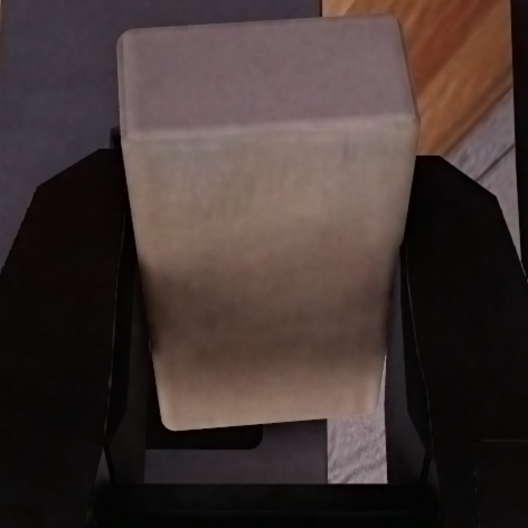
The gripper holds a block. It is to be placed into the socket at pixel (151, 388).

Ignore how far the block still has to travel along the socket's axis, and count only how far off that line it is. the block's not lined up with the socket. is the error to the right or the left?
to the right
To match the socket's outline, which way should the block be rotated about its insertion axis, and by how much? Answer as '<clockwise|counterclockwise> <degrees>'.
clockwise 5
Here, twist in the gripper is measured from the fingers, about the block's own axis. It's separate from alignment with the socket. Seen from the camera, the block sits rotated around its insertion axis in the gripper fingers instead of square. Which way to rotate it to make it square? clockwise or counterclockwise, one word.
clockwise
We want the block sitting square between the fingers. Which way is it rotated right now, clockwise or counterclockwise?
Right now it's rotated counterclockwise, by 5°.
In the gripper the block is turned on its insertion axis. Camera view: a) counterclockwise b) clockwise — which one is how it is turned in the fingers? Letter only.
a
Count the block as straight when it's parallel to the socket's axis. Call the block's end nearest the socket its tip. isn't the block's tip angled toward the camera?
yes
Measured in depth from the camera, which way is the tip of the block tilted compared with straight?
Toward the camera
